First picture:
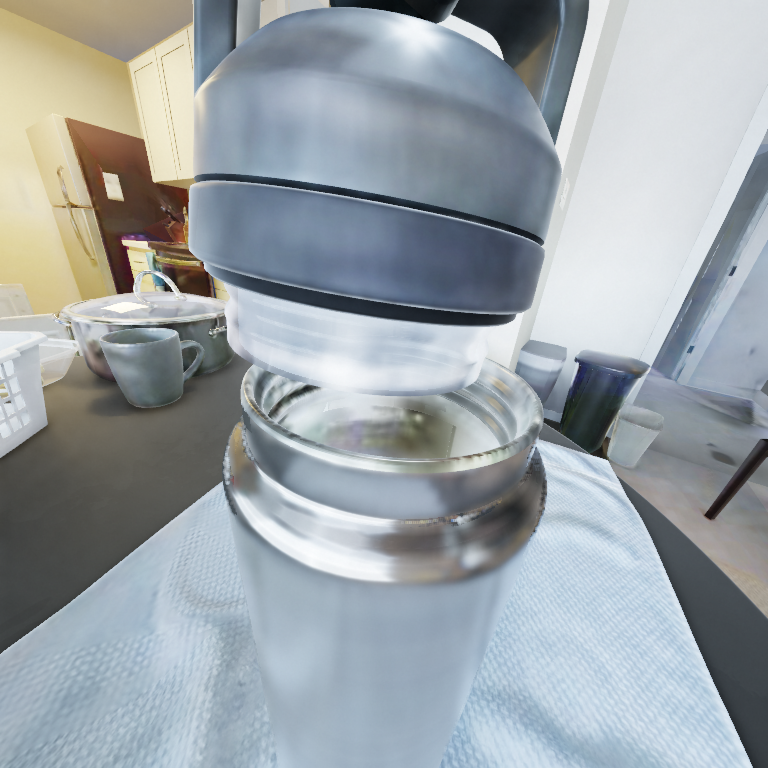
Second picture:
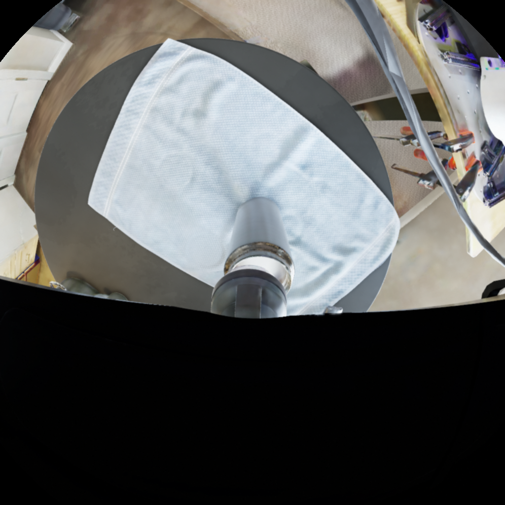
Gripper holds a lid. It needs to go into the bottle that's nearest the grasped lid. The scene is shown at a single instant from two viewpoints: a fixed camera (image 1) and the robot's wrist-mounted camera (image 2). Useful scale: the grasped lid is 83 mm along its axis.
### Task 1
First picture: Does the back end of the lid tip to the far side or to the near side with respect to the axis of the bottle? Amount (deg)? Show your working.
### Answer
If it were straight, the lid would be seen about 73° from end-on
It's seen about 74° from end-on
Its back end leans 74 - 73 = 1° to the far side, so its leading end points to the near side
So: far side, 1°
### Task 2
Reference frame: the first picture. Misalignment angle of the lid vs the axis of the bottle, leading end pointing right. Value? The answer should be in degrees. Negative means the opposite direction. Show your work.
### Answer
Leading end at [360, 342]
50 mm back along its center line: [390, 123]
If it were straight, that would be at [371, 119]
The difference has a component of 18.6 px right
At about 4.6 px/mm, that's 18.6 / 4.6 = 4.0 mm
Its back end leans asin(4.0 / 50) = 5° that way, so its leading end points left
So: -5
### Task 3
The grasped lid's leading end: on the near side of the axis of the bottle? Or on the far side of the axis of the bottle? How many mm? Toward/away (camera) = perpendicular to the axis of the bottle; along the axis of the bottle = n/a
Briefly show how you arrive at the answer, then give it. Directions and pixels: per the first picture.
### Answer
The first picture: leading end at [360, 342], bottle at [392, 371]
The second picture: leading end at [249, 290], bottle at [259, 283]
Let g be the gap along the axis, d the offset away from the first picture's camera, and s the offset to the right in the first picture
s ≈ -9.5 mm
In the first picture it looks 7.5 mm out along the axis: 0.93 g + 0.37 d + 0.02 s = 7.5
In the second picture it looks -11.2 mm across the axis (right is positive): -0.96 d + 0.27 s = -11.2
Solving: g = 4.7 mm, d = 9.0 mm
So: far side, 9.0 mm
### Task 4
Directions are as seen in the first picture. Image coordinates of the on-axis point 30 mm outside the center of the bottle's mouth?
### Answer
[405, 248]
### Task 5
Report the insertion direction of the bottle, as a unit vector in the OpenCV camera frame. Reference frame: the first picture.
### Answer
[-0.08, 0.91, 0.42]
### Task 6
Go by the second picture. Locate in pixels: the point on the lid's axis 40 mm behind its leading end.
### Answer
[248, 314]
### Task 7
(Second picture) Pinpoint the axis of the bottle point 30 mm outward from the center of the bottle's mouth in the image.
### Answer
[259, 301]
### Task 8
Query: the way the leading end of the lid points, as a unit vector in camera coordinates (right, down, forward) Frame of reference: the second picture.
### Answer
[0.02, -0.43, 0.90]
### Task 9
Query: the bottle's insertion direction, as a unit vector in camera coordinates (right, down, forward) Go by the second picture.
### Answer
[0.02, -0.50, 0.86]
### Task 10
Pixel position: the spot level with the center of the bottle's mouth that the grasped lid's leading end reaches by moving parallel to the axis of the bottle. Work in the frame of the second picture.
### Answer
[249, 288]
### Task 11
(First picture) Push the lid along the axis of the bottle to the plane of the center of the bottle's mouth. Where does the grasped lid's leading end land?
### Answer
[359, 357]
